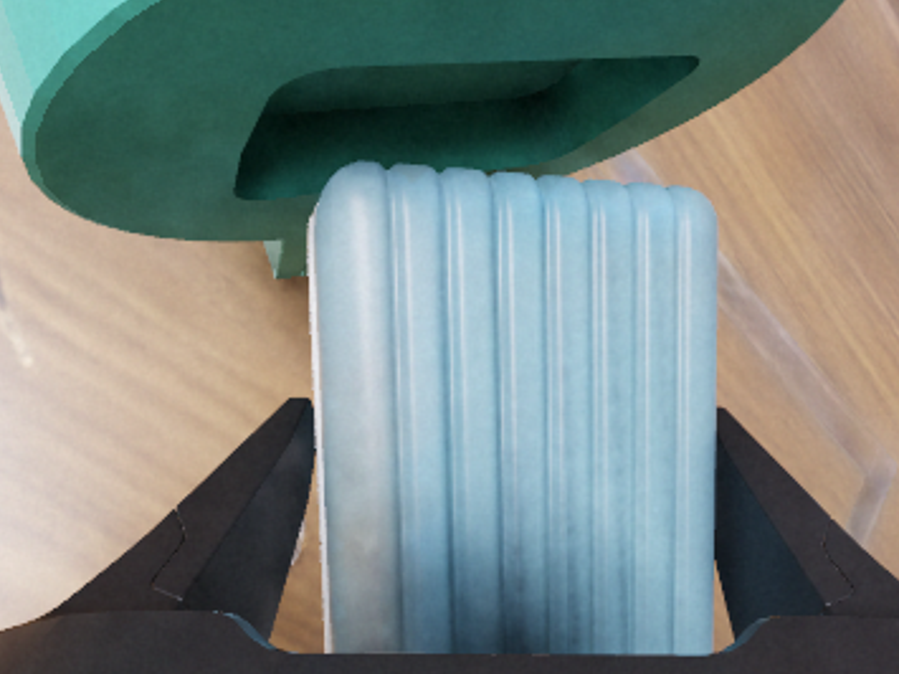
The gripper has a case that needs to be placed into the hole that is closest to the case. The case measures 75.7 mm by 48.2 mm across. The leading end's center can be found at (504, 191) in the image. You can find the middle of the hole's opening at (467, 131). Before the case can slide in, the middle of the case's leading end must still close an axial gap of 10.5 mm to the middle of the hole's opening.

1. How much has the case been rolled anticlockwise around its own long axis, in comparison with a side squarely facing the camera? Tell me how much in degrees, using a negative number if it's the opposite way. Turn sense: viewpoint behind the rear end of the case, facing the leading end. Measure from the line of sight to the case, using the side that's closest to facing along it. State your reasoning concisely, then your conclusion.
Across its leading end, its midline runs from (339, 180) to (646, 201)
Square to the camera, that would run from (344, 192) to (663, 190)
So it's rolled about 18° clockwise
=> -18
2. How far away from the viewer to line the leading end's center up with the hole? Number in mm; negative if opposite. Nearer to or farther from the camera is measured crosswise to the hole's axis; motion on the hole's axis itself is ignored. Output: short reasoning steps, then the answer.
Leading end at (504, 191), hole at (467, 131)
Gap along the axis ≈ 10.5 mm
Pushed straight in, it lands at (490, 138)
Its miss has a component of 13.2 px away from the viewer
Scale that way ≈ 1.58 px/mm
Offset = 13.2 / 1.58 = 8.4 mm
=> -8.4
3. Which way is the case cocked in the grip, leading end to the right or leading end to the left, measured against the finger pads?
Left
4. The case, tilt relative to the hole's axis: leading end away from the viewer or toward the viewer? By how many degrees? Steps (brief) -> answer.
If it were straight, the case would be seen about 79° from end-on
It's seen about 77° from end-on
Its rear end leans 79 - 77 = 2° toward the viewer, so its leading end points away from the viewer
=> 2° away
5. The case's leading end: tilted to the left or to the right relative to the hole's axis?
Right
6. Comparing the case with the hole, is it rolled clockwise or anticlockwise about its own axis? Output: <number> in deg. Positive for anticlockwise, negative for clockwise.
12
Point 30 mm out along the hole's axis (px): (511, 290)
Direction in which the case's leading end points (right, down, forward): [-0.01, -1.00, -0.09]
